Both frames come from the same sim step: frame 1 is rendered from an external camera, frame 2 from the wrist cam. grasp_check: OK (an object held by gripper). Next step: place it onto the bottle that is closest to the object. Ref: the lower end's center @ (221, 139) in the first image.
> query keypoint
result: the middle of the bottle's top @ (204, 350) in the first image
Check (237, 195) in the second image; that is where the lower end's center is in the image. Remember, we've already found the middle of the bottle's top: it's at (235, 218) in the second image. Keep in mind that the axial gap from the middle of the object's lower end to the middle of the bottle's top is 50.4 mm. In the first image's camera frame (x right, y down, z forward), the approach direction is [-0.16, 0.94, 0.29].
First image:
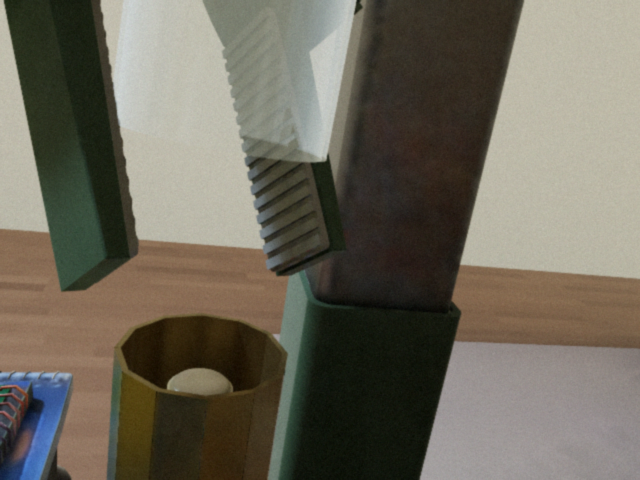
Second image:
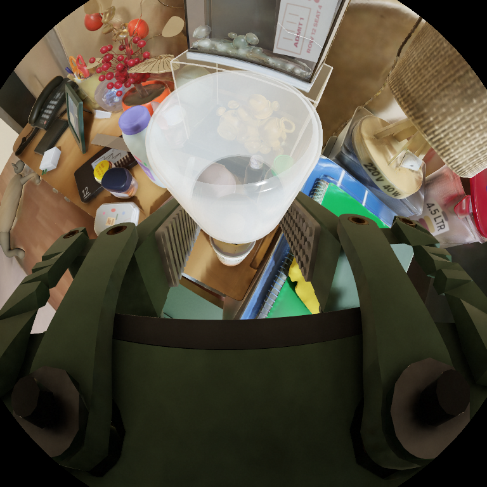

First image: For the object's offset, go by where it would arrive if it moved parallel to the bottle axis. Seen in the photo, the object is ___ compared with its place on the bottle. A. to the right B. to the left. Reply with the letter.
B

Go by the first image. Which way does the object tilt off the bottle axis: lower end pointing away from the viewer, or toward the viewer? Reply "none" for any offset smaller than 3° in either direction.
toward

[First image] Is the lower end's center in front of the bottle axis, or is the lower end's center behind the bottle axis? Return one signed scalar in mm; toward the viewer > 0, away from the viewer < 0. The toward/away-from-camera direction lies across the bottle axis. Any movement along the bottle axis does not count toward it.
-3.2

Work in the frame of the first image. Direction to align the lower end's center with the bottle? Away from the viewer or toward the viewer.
toward

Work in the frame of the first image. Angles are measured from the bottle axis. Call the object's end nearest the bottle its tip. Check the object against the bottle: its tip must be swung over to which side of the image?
Right

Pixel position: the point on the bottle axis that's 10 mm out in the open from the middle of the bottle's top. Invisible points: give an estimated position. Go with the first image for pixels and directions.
(208, 312)

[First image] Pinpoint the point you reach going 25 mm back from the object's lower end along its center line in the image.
(240, 22)

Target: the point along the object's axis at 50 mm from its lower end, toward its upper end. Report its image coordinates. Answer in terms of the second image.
(233, 124)

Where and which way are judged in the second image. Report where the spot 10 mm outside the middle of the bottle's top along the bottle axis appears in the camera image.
(235, 214)

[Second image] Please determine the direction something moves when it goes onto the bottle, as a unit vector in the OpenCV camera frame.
[-0.08, 0.17, 0.98]

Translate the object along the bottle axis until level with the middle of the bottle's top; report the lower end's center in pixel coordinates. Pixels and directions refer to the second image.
(234, 223)

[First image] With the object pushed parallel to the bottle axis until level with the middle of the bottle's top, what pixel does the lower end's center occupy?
(199, 343)
